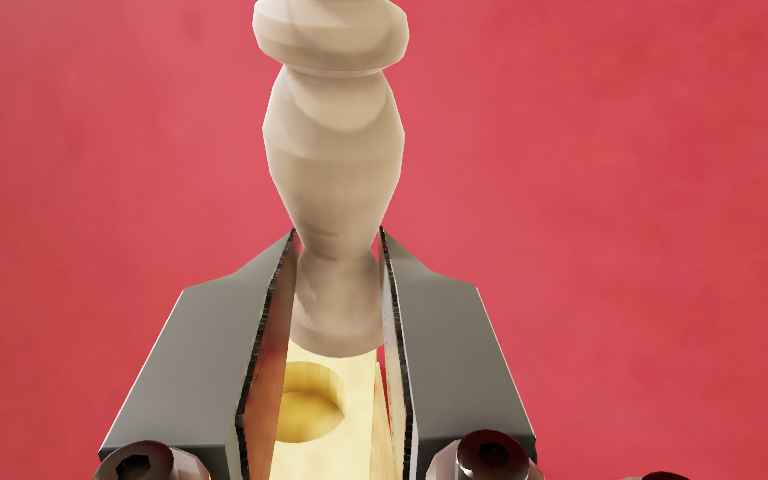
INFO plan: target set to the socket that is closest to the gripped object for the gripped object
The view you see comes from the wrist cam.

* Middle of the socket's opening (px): (297, 398)
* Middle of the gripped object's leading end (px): (338, 324)
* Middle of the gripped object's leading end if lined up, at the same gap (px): (293, 313)
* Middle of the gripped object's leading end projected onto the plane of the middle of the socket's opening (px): (336, 409)
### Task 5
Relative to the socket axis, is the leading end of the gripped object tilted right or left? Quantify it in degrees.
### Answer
0°
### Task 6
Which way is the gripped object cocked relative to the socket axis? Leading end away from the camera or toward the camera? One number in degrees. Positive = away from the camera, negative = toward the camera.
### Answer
0
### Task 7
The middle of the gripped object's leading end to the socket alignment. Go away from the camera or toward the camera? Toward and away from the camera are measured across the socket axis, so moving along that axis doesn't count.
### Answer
Away
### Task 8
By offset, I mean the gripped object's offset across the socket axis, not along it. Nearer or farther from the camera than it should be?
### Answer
nearer
